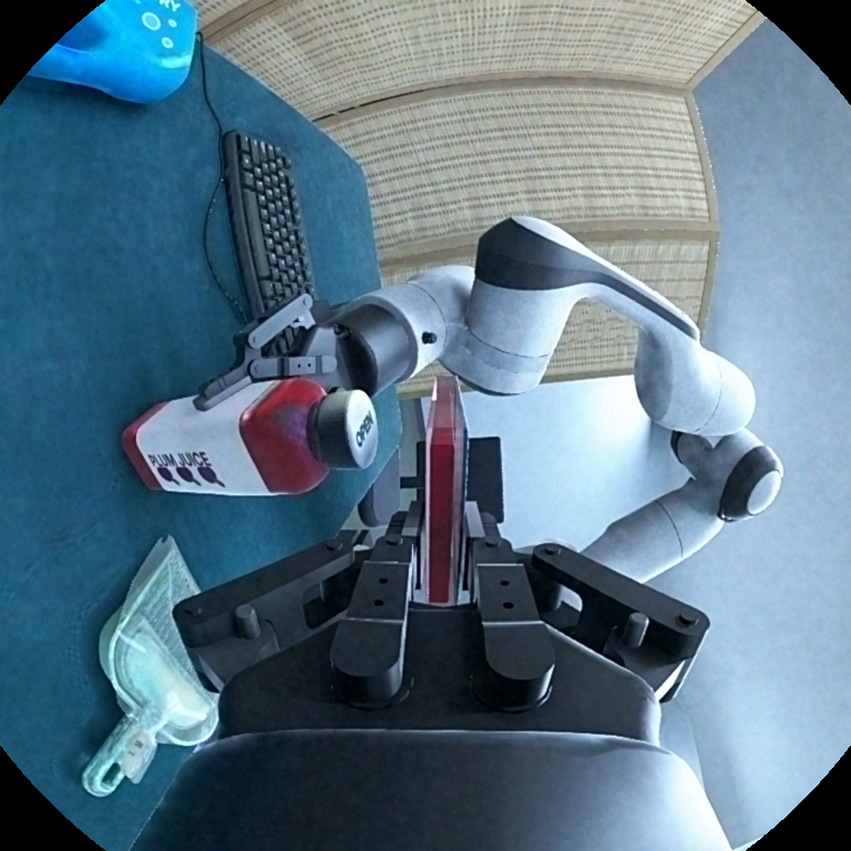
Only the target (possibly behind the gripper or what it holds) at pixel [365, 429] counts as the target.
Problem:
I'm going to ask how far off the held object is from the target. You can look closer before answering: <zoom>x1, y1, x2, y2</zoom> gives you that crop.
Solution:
<zoom>250, 300, 640, 690</zoom>
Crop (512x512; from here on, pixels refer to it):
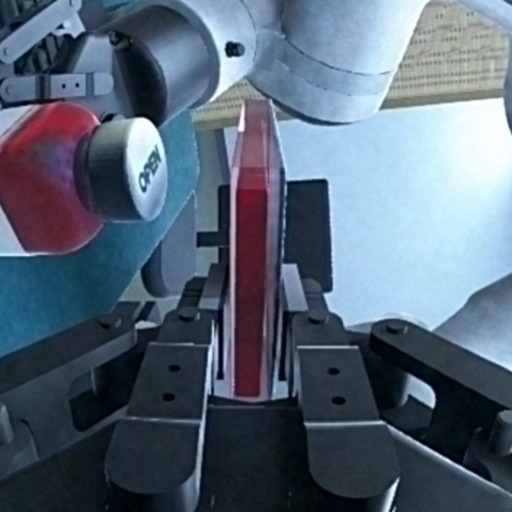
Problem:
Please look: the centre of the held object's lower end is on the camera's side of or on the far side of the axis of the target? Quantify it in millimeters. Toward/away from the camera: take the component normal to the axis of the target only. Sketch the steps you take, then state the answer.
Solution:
Leading end at (238, 228), target at (150, 169)
Gap along the axis ≈ 34.9 mm
Pushed straight on, it lands at (157, 231)
Its miss has a component of 3.3 px away from the camera
Scale that way ≈ 0.9 px/mm
Offset = 3.3 / 0.9 = 3.7 mm
Answer: 3.7 mm to the far side
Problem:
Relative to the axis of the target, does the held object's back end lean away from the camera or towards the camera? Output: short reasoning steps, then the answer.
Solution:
If it were straight, the held object would be seen about 78° from end-on
It's seen about 88° from end-on
Its back end leans 88 - 78 = 10° away from the camera, so its leading end points towards the camera
Answer: away
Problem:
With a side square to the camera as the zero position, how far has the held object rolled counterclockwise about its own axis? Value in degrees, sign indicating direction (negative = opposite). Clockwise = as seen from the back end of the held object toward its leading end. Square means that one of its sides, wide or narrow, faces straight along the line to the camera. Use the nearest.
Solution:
23
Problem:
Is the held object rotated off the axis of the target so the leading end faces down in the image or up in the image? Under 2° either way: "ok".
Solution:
up
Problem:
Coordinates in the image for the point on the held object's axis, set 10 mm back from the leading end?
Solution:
(263, 228)
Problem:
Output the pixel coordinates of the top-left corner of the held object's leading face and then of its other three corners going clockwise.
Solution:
(243, 98), (241, 254), (229, 424), (230, 168)
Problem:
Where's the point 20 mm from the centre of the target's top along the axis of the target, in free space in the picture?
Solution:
(196, 165)
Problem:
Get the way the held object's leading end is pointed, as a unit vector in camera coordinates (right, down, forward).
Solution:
[-1.00, -0.02, 0.05]
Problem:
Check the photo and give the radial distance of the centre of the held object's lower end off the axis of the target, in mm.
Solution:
26.1
